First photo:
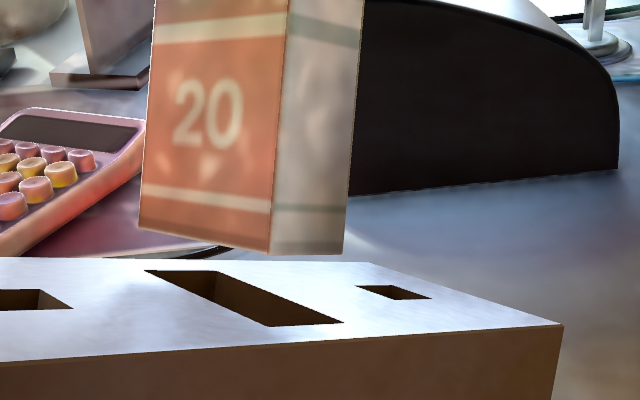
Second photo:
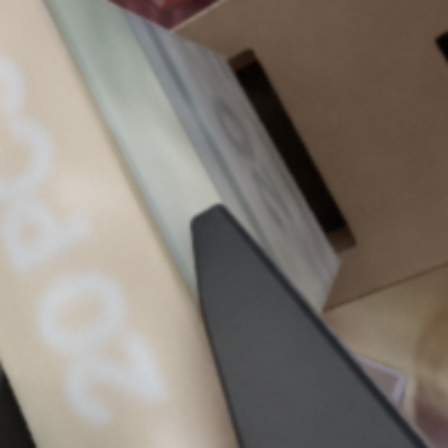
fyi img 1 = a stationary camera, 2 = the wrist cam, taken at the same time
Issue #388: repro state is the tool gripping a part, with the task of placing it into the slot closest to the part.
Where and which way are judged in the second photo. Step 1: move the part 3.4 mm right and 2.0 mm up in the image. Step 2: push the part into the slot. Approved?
No. Swing the part's rear end 3° right and 4° down in the image, pivoting on its leading end. Twist it 2° clockwise, as seen from its rear end. Then make that move, and push it straight in.
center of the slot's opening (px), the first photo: (238, 295)
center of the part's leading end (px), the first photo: (234, 240)
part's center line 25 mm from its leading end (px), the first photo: (242, 141)
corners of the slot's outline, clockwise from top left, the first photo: (142, 270), (215, 270), (346, 323), (268, 327)
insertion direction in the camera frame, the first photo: [-0.16, 0.98, 0.09]
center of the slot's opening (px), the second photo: (260, 164)
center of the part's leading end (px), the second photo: (236, 178)
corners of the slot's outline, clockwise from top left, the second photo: (170, 91), (251, 46), (358, 244), (268, 282)
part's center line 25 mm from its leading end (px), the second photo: (206, 186)
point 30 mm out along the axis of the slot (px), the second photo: (239, 180)
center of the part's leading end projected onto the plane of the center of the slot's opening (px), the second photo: (246, 171)
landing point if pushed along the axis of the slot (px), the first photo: (226, 295)
